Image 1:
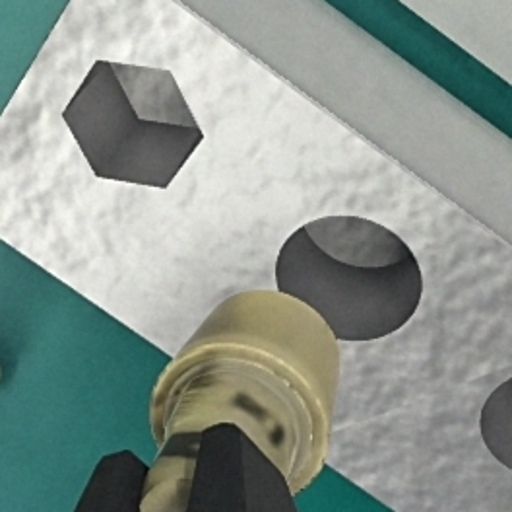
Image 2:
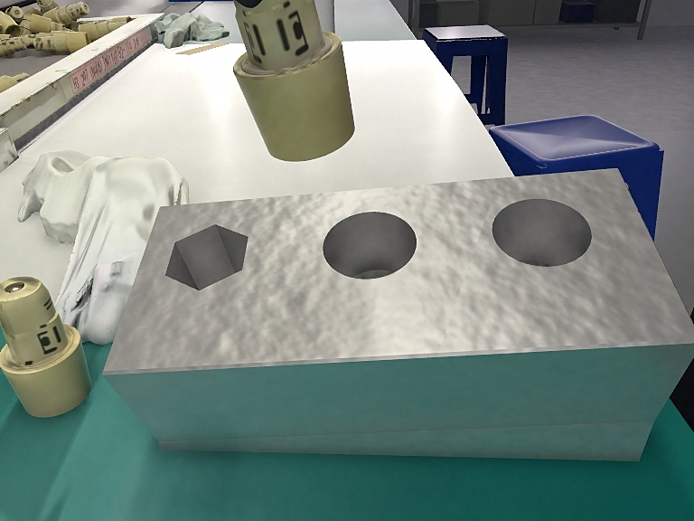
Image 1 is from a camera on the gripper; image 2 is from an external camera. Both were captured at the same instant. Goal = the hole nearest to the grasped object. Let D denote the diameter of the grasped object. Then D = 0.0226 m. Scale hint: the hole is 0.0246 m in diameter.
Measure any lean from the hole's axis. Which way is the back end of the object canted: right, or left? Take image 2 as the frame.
It's canted left.

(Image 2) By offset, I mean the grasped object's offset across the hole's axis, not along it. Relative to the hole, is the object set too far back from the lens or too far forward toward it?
Too far back from the lens, 3 mm.

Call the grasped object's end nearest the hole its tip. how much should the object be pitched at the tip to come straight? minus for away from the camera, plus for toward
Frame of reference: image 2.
-7°

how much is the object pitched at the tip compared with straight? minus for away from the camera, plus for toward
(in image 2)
+7°

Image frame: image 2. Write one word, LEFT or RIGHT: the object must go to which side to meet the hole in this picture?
RIGHT
